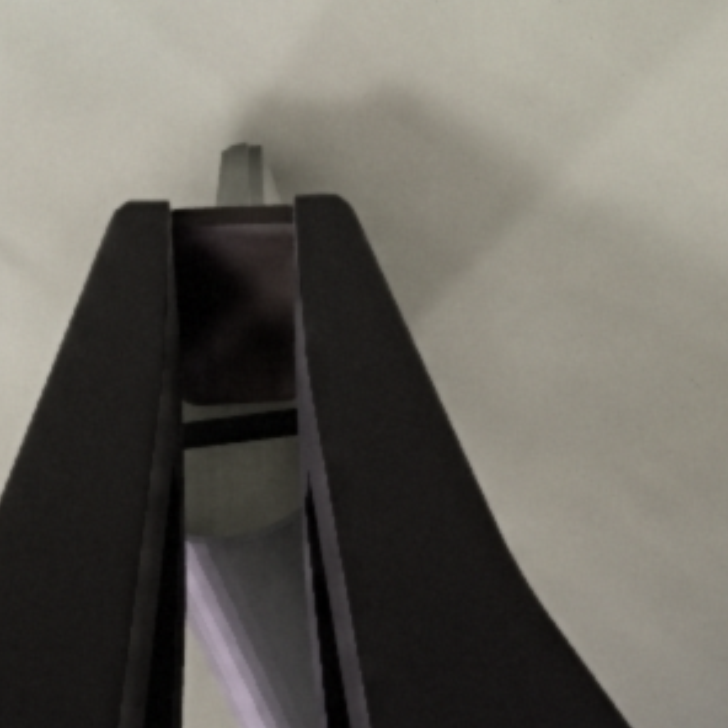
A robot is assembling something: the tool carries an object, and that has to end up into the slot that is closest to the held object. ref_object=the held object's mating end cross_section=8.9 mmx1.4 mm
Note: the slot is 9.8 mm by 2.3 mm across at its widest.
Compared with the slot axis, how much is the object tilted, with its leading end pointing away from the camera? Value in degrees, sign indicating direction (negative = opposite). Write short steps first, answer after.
Leading end at [241, 396]
20 mm back along its center line: [227, 217]
If it were straight, that would be at [161, 198]
The difference has a component of 36.4 px towards the camera
At about 11.38 px/mm, that's 36.4 / 11.38 = 3.2 mm
Its tail end leans asin(3.2 / 20) = 9° that way, so its leading end points away from the camera
So: +9
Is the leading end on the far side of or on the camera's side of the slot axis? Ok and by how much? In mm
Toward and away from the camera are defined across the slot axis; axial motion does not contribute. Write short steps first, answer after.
Leading end at [241, 396], slot at [230, 429]
Gap along the axis ≈ 3.7 mm
Pushed straight in, it lands at [254, 428]
Its miss has a component of 7.7 px towards the camera
Scale that way ≈ 11.41 px/mm
Offset = 7.7 / 11.41 = 0.7 mm
So: Camera's side, 0.7 mm
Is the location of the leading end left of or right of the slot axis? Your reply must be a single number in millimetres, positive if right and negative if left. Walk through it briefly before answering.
Leading end at [241, 396], slot at [230, 429]
Gap along the axis ≈ 3.7 mm
Pushed straight in, it lands at [254, 428]
Its miss has a component of 22.8 px right
Scale that way ≈ 14.26 px/mm
Offset = 22.8 / 14.26 = 1.6 mm
So: +1.6
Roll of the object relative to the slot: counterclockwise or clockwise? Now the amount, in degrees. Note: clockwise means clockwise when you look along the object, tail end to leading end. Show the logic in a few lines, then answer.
Across its leading end, its midline runs from [180, 397] to [302, 394]
Matched to the slot, that would run from [180, 396] to [303, 395]
So it's rolled about 1° counterclockwise
So: Counterclockwise, 1°
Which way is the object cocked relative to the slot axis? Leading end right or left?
Left
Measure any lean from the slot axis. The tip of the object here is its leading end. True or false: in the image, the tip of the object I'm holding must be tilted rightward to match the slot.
True
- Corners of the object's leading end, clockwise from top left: [181, 388], [302, 385], [303, 403], [180, 406]
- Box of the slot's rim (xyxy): [162, 407, 299, 452]
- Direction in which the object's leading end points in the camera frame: [0.08, 0.71, 0.70]
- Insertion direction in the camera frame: [0.28, 0.75, 0.60]
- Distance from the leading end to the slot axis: 1.7 mm
